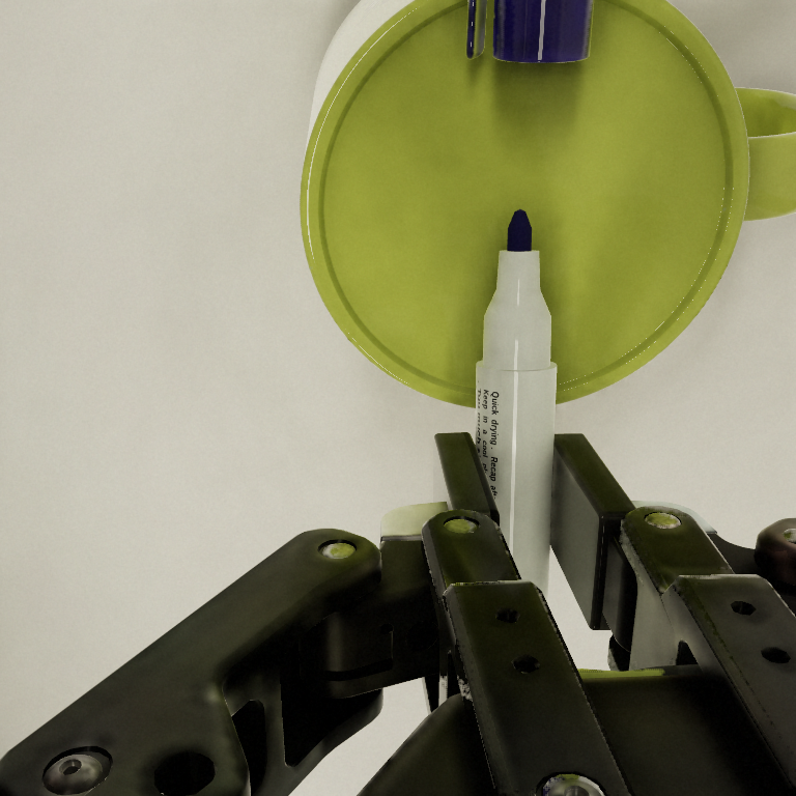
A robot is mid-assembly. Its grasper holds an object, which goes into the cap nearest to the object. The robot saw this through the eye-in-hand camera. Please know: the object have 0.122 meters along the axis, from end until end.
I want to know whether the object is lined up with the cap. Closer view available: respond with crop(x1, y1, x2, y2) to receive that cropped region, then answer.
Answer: crop(310, 0, 730, 420)
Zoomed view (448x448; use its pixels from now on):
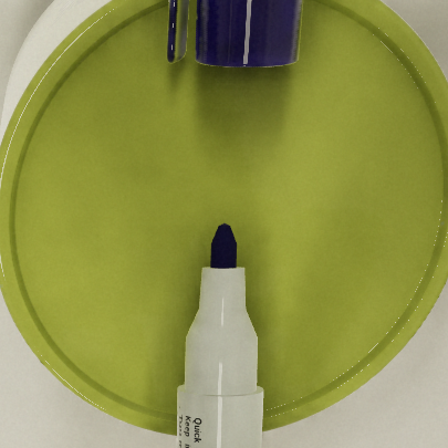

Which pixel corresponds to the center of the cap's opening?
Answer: [246, 61]

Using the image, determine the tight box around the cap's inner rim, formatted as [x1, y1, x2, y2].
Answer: [202, 56, 290, 66]

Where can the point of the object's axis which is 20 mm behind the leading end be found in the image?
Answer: [221, 340]

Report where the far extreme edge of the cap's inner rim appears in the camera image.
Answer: [246, 56]

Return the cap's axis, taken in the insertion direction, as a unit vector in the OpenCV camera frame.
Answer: [-0.02, -0.88, -0.47]

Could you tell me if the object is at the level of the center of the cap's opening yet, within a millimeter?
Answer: no

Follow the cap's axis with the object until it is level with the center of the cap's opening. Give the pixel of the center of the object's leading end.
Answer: [232, 58]

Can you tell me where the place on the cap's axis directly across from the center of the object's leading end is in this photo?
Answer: [236, 229]

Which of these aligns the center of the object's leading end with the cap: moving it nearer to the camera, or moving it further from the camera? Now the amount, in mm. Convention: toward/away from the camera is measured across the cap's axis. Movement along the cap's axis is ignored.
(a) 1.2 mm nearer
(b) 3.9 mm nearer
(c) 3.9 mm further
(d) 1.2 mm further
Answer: b

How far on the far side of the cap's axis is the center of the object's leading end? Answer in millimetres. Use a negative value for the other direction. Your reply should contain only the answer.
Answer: 3.9

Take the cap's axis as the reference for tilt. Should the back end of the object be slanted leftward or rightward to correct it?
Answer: It should be slanted leftward.

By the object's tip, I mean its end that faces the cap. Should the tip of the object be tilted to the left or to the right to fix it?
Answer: The tip should be tilted to the right.

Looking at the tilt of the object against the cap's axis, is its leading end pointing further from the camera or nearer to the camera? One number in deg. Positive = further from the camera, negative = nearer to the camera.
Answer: 15

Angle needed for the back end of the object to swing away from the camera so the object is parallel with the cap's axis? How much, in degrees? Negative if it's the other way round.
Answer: 15
